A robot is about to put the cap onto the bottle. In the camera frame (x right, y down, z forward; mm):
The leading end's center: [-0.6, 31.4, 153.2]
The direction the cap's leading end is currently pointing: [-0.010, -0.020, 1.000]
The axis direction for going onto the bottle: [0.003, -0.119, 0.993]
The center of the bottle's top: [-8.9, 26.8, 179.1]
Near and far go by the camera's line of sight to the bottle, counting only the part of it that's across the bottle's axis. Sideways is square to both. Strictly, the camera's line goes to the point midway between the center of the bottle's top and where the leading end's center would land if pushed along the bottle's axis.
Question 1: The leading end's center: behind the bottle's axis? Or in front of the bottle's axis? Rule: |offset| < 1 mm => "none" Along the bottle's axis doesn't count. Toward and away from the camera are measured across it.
none
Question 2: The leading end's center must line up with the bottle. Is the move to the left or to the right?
left
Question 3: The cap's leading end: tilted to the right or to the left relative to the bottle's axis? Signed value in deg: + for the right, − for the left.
0
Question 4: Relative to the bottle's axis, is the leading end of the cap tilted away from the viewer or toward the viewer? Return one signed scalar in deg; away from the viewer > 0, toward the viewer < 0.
6
